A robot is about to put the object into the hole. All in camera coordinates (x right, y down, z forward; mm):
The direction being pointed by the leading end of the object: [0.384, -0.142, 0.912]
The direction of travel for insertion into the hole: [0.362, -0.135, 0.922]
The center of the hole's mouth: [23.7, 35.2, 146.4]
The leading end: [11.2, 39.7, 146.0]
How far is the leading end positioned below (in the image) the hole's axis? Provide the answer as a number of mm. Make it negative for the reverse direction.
4.4
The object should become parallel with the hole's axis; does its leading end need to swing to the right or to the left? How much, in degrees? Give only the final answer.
Left, 1°
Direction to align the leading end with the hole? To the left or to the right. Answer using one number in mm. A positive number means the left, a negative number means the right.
-11.2
